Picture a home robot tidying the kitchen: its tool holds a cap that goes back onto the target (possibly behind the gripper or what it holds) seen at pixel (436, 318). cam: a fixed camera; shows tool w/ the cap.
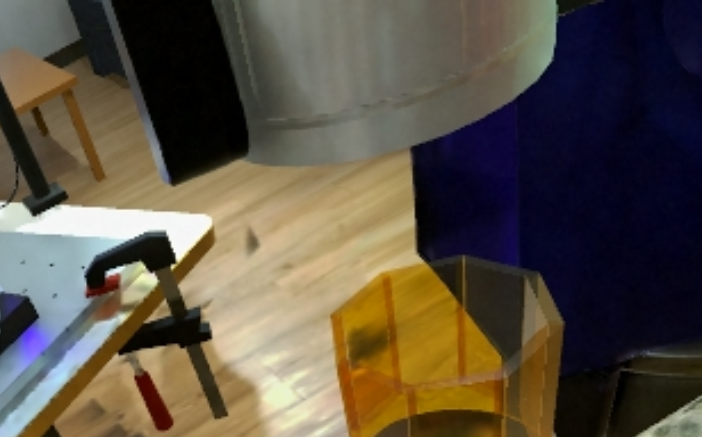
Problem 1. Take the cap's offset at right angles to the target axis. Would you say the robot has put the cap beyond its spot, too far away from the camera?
Yes
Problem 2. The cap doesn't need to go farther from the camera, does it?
No, it doesn't.
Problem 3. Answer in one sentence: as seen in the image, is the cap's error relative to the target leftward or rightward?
Its error is leftward.
